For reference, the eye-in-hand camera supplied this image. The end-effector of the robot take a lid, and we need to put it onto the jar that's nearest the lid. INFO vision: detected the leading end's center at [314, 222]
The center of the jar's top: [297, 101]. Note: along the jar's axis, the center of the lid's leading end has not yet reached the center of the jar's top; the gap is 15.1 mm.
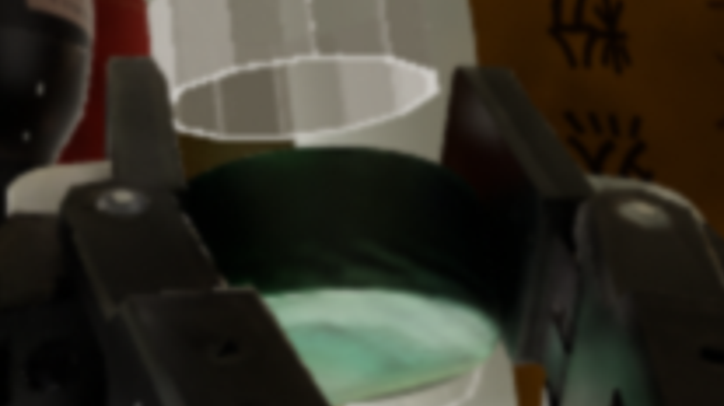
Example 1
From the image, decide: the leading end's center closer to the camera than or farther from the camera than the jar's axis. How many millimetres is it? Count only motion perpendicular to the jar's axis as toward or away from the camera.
3 mm farther

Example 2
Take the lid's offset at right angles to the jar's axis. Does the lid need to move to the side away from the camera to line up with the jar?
No

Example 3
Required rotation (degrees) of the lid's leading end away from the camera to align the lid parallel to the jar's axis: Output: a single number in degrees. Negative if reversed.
-14
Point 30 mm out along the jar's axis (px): [326, 340]
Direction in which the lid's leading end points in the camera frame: [-0.01, -0.83, 0.56]
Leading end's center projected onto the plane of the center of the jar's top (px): [300, 107]
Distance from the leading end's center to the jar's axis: 3 mm
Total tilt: 14°
